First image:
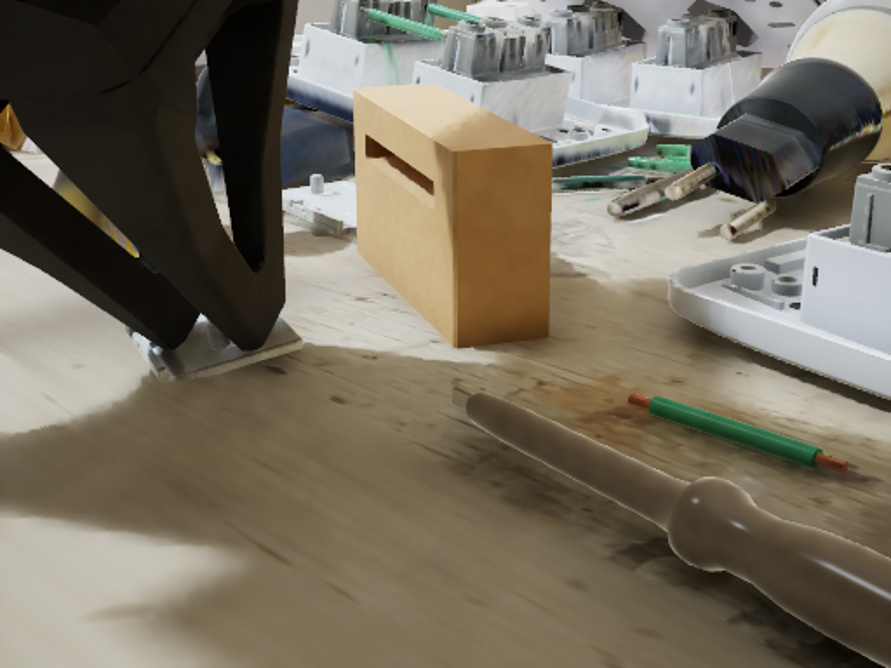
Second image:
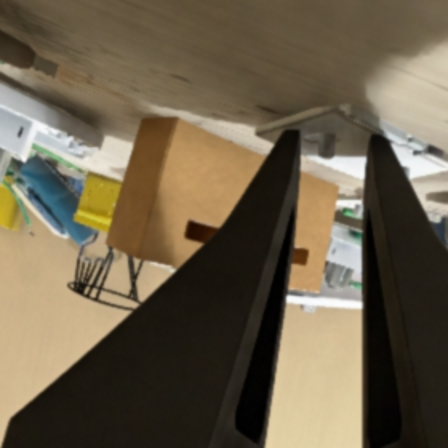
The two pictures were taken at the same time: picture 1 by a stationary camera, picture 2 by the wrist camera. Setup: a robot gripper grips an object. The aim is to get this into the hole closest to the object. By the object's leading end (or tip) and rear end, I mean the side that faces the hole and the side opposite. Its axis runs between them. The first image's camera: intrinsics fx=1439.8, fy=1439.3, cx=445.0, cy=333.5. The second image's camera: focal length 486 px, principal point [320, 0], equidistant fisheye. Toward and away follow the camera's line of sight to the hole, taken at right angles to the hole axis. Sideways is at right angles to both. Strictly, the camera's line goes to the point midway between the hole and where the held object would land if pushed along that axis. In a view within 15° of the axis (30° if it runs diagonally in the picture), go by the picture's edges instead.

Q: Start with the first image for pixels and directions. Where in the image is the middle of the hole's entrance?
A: [397, 169]

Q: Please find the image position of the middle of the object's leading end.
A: [271, 308]

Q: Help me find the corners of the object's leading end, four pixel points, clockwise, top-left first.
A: [241, 274], [302, 337], [304, 347], [243, 282]

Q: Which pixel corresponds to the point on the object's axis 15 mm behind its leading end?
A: [196, 329]

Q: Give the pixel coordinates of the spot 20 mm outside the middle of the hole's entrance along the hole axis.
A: [300, 177]

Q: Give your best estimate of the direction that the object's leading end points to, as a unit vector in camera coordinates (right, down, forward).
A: [0.91, -0.27, 0.31]

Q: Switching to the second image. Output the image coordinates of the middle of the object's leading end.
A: [322, 161]

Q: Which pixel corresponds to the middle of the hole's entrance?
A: [253, 245]

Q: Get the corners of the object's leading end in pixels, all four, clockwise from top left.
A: [255, 128], [376, 178], [376, 185], [254, 136]

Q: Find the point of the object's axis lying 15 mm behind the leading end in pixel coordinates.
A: [373, 149]

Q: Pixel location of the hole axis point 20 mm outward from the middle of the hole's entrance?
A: [305, 256]

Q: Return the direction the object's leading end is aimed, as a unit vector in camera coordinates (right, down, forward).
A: [-0.73, 0.37, 0.58]

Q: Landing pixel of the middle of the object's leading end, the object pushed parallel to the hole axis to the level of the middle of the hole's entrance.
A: [243, 159]

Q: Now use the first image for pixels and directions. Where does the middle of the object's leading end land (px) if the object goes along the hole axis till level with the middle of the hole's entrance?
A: [414, 292]

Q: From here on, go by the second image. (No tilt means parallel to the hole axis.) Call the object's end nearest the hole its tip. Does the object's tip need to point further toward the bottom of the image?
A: No

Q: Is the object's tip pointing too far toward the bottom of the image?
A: Yes

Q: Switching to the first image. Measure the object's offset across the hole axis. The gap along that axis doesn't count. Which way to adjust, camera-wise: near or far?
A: Far.

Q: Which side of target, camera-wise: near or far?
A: Near.
